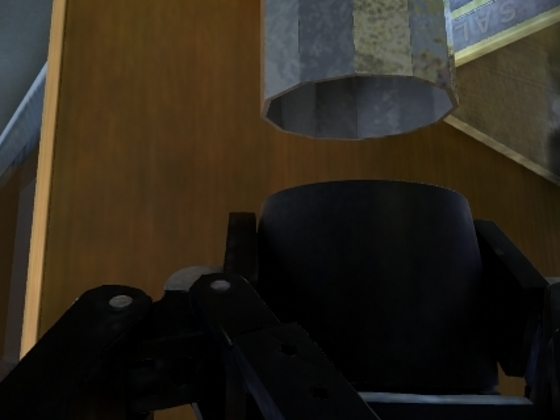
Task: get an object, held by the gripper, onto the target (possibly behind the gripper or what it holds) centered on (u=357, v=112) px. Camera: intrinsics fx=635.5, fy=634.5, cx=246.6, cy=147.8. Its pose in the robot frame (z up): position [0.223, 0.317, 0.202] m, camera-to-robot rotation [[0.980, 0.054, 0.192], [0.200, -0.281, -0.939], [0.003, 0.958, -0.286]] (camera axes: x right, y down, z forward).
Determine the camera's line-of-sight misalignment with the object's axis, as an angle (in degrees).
77.4

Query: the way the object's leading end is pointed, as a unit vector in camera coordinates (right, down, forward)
[0.03, -0.95, 0.30]

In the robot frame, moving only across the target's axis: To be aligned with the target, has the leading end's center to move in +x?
no

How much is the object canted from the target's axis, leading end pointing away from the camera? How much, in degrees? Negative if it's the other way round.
1.2

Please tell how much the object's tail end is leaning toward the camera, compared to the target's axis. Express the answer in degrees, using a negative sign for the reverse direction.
1.2

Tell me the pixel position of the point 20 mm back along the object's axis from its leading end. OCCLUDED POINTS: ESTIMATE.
[364, 284]

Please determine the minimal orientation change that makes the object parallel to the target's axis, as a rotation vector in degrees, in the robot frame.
[1, 2, 0]

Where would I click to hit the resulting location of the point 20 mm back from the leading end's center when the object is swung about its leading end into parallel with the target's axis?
[366, 284]

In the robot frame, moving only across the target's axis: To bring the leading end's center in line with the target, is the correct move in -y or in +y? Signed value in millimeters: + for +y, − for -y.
4.1

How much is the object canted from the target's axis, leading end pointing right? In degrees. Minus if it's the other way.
1.4

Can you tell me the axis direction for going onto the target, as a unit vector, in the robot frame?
[0.00, 0.00, -1.00]

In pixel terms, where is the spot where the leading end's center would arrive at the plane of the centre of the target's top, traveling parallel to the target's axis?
[357, 118]

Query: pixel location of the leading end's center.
[362, 204]

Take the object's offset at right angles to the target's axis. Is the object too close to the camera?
No.

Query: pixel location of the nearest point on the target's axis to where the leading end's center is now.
[362, 200]

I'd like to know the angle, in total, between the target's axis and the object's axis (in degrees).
1.9
